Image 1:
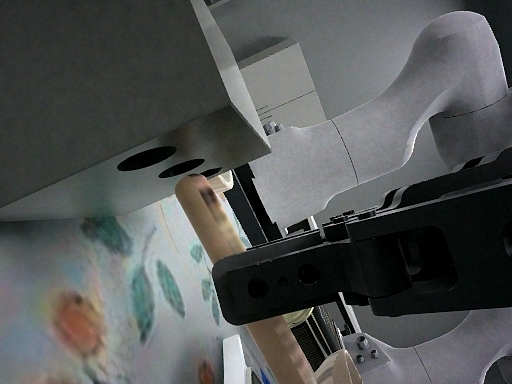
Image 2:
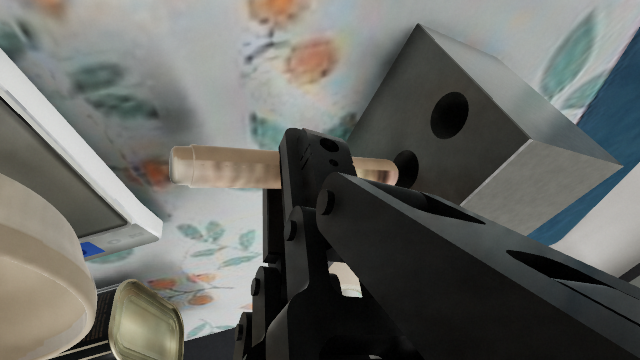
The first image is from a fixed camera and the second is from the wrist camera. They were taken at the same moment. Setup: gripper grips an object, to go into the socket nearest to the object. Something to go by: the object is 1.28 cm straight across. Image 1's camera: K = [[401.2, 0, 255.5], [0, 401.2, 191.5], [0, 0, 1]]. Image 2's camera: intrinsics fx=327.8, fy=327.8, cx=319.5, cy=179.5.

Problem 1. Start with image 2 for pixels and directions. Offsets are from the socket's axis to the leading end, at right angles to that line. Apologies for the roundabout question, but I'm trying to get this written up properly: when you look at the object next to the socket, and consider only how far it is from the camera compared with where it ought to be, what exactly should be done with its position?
Move it closer to the camera
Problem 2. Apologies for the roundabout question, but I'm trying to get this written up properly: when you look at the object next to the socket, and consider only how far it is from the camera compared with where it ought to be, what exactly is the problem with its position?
It's too far from the camera
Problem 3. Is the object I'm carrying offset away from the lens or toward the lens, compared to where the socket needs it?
It's offset away from the lens.
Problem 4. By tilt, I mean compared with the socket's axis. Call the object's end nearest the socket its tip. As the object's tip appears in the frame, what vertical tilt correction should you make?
Tip tilted down
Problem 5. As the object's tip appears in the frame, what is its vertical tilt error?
Tip tilted up
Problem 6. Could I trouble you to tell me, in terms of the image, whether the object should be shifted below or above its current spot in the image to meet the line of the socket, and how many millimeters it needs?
Above, 2.7 mm
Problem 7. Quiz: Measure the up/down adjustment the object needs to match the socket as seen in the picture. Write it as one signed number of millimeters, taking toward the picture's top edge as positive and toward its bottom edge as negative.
+2.7 mm
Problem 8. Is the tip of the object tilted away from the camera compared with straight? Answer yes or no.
yes
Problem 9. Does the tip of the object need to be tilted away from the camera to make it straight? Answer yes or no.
no
